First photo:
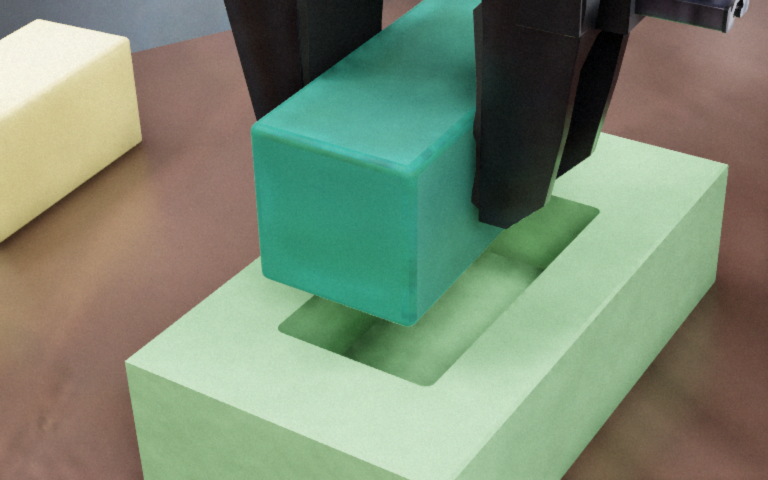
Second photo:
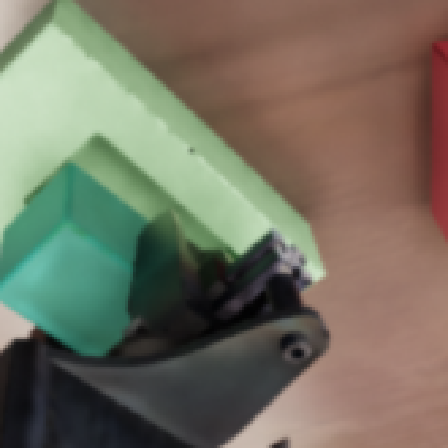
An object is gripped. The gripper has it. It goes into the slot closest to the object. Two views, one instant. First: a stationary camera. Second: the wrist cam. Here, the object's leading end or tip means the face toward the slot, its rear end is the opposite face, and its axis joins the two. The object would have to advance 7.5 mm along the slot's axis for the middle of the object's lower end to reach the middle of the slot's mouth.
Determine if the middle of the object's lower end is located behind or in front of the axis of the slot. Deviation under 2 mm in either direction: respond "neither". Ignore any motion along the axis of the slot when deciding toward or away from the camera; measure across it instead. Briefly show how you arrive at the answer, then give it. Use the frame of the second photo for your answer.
The second photo: leading end at (121, 259), slot at (140, 235)
The first photo: leading end at (425, 216), slot at (447, 266)
Let g be the gap along the axis, d the offset away from the second photo's camera, and s the offset to the right in the second photo
s ≈ -5.3 mm
In the second photo it looks 6.4 mm out along the axis: 0.56 g + 0.83 d + 0.02 s = 6.4
In the first photo it looks 8.7 mm out along the axis: 0.83 g - 0.13 d - 0.54 s = 8.7
Solving: g = 7.5 mm, d = 2.8 mm
=> behind

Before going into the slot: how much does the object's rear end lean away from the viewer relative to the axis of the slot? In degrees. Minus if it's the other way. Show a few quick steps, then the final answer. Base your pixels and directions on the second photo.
If it were straight, the object would be seen about 36° from end-on
It's seen about 35° from end-on
Its rear end leans 36 - 35 = 1° toward the viewer, so its leading end points away from the viewer
=> -1

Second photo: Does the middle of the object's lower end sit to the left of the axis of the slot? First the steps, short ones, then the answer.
Leading end at (121, 259), slot at (140, 235)
Gap along the axis ≈ 7.5 mm
Pushed straight in, it lands at (121, 243)
Its miss has a component of 18.8 px to the left
Scale that way ≈ 3.58 px/mm
Offset = 18.8 / 3.58 = 5.3 mm
=> yes

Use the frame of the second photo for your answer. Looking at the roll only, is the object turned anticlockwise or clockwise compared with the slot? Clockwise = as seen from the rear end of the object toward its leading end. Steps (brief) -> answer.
Across its leading end, its midline runs from (34, 195) to (199, 316)
Matched to the slot, that would run from (37, 192) to (196, 318)
So it's rolled about 2° anticlockwise
=> anticlockwise

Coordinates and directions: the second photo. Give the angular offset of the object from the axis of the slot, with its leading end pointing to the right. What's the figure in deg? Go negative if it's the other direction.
-1
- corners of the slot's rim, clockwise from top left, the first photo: (272, 330), (462, 169), (603, 209), (429, 388)
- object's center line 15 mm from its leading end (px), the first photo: (425, 141)
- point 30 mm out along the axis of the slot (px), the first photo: (446, 113)
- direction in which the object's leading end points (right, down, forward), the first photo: [0.01, 0.84, 0.55]
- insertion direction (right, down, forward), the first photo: [0.03, 0.84, 0.54]
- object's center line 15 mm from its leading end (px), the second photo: (122, 292)
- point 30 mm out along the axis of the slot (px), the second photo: (142, 302)
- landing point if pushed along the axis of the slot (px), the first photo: (425, 252)
